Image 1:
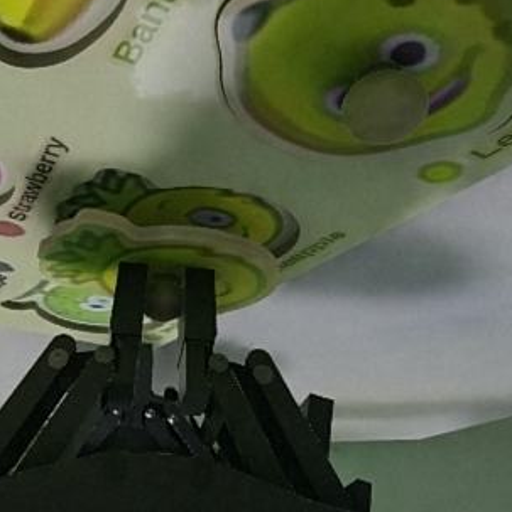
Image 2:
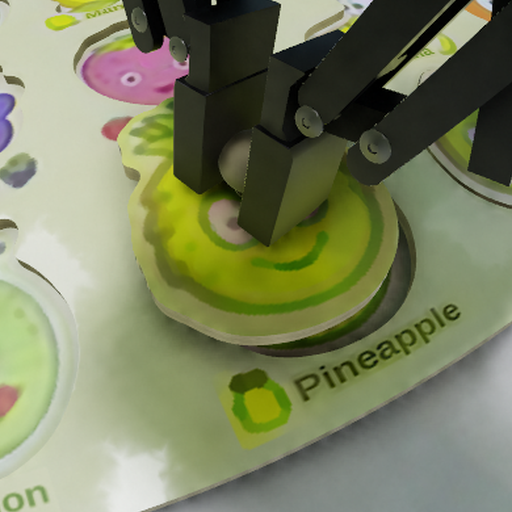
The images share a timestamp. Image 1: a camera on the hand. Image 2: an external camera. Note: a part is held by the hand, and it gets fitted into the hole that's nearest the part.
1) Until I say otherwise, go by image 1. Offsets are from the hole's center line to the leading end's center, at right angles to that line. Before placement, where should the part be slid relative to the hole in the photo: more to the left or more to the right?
It should be slid more to the right.
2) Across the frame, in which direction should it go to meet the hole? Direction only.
right
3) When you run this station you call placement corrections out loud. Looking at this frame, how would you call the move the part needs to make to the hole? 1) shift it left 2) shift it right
2
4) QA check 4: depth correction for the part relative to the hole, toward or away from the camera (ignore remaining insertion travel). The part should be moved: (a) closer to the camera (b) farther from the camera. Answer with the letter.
a
